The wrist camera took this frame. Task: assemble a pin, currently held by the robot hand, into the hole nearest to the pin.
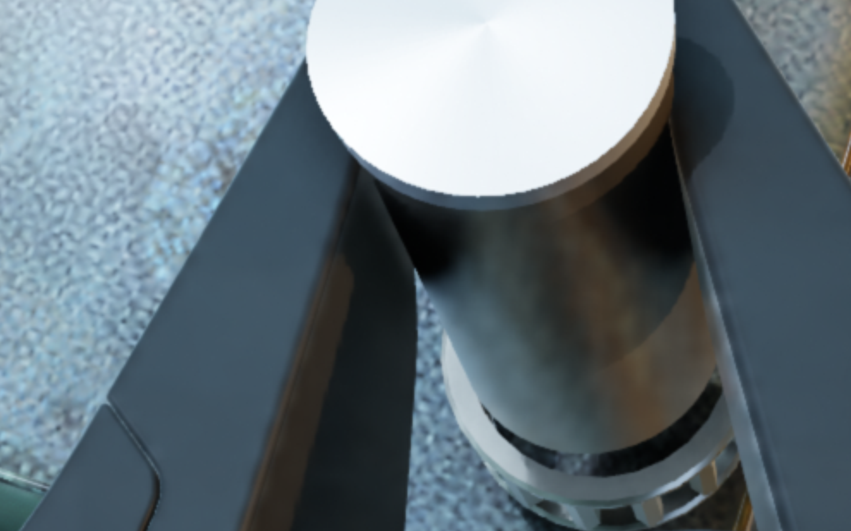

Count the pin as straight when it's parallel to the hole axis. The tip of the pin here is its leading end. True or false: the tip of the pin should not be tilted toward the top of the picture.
False
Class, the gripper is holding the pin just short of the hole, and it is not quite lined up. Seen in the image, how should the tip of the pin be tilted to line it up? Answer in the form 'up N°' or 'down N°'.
up 9°
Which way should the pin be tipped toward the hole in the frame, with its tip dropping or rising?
rising
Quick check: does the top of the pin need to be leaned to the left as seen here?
No.
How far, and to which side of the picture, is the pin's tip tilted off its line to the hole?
3° to the right
